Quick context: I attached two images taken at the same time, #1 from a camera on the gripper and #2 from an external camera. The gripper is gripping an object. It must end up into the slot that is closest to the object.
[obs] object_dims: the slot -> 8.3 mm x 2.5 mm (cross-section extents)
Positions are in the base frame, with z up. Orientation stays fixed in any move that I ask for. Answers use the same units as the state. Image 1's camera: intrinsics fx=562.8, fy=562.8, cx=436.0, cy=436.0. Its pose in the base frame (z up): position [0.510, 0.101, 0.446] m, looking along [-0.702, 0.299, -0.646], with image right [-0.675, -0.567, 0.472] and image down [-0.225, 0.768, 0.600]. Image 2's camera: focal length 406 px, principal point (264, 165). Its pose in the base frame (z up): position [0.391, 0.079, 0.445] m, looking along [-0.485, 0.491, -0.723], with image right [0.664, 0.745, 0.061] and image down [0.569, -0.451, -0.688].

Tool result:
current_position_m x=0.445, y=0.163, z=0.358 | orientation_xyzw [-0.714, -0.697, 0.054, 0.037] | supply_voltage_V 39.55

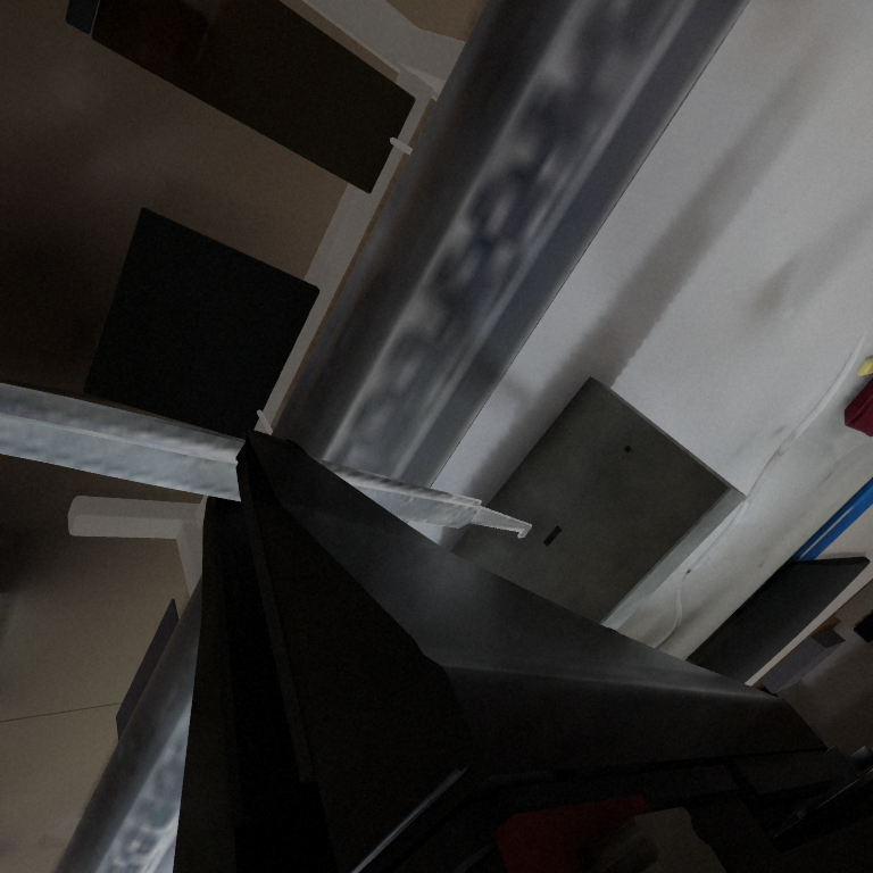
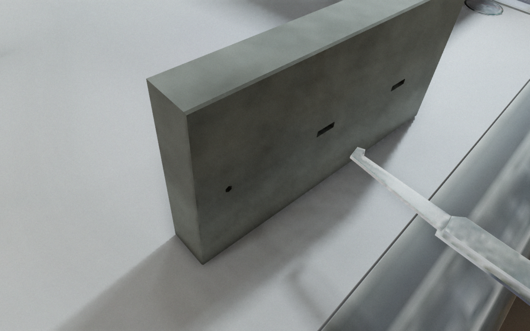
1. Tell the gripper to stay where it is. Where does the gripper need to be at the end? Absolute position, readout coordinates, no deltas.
x=0.445, y=0.163, z=0.358
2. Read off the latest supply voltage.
39.55 V
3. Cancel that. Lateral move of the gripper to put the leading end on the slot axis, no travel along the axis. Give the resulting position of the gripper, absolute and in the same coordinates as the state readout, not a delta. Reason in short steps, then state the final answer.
Now at x=0.445, y=0.163, z=0.358
Move by x=0.000, y=-0.002, z=0.003
x: 0.445 + 0.000 = 0.445
y: 0.163 - 0.002 = 0.161
z: 0.358 + 0.003 = 0.361
Answer: x=0.445, y=0.161, z=0.361
